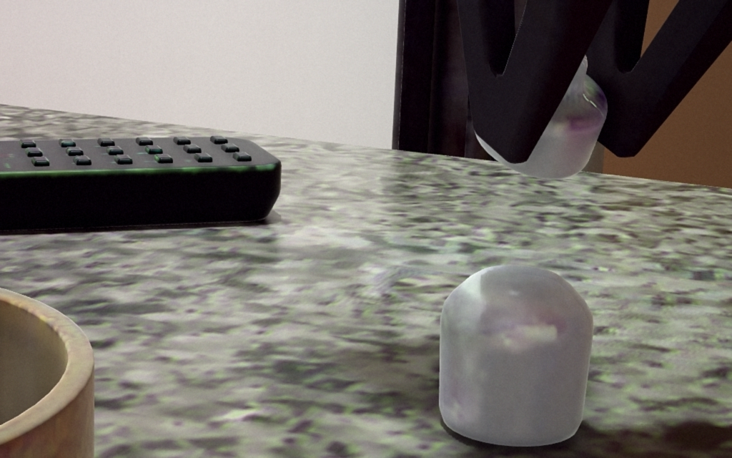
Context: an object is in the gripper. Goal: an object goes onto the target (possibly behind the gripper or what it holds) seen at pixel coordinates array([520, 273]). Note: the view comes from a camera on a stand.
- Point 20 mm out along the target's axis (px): [527, 171]
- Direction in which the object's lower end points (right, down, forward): [-0.26, 0.74, 0.62]
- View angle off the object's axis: 57 degrees
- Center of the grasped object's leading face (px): [529, 142]
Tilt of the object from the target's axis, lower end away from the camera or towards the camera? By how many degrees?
25 degrees away
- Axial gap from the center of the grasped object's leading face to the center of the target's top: 2.55 cm
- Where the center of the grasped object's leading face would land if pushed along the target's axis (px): [520, 273]
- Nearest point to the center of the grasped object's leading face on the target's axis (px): [529, 142]
